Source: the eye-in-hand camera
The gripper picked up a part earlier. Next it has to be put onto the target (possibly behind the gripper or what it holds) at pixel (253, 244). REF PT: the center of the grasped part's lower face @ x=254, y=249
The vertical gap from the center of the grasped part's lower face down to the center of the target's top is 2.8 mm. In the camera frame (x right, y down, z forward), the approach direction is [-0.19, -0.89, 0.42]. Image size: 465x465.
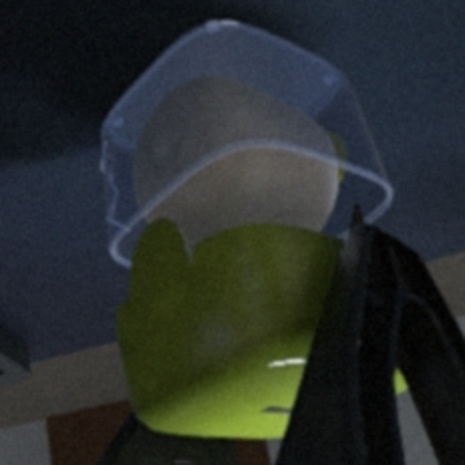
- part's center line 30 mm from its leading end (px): x=285, y=406
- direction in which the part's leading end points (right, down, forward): [-0.16, -0.88, 0.44]
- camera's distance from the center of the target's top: 14.2 cm
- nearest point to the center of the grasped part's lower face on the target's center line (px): x=256, y=257
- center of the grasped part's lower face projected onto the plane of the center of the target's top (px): x=251, y=235
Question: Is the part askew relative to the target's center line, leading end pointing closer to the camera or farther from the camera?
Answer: farther
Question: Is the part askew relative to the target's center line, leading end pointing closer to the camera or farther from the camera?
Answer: farther
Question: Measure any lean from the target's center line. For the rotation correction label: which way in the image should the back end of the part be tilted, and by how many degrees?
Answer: Right, 2°
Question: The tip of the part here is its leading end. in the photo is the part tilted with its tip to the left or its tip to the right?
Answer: right
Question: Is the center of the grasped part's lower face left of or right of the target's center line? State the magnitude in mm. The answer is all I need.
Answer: 0 mm
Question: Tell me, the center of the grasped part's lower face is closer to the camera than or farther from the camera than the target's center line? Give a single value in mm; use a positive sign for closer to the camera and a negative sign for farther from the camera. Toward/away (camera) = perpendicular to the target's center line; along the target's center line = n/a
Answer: 4
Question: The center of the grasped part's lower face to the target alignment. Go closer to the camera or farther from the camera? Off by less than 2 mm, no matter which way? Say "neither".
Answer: farther
